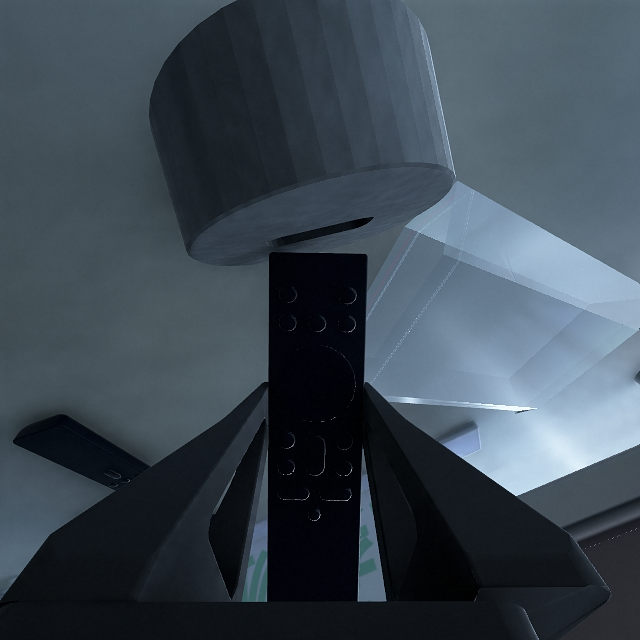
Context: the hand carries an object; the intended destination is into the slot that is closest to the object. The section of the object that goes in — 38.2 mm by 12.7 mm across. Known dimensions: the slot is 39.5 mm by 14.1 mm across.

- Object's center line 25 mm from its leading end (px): (317, 316)
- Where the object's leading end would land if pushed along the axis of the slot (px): (314, 238)
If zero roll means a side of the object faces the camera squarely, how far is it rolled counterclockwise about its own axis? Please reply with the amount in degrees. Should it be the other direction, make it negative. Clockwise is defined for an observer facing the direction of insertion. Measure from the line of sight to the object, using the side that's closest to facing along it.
1
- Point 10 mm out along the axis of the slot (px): (326, 259)
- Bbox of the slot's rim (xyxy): [266, 216, 374, 246]
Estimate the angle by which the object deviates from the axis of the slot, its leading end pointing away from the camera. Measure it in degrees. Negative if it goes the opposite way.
1
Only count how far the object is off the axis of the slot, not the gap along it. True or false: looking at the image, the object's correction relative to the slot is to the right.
True
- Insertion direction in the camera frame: [-0.25, -0.97, -0.09]
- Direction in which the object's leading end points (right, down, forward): [0.02, -1.00, -0.08]
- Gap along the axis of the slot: 6 mm
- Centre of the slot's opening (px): (319, 232)
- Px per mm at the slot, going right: 2.7
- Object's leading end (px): (318, 254)
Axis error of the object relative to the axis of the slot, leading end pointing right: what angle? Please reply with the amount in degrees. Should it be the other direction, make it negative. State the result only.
15
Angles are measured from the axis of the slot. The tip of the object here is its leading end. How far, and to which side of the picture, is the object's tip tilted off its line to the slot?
15° to the right
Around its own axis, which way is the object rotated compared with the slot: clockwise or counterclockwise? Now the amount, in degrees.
6° counterclockwise
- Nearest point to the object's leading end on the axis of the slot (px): (324, 249)
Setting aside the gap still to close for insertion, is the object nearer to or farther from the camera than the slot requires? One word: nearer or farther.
farther
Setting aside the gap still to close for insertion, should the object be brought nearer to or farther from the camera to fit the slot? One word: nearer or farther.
nearer
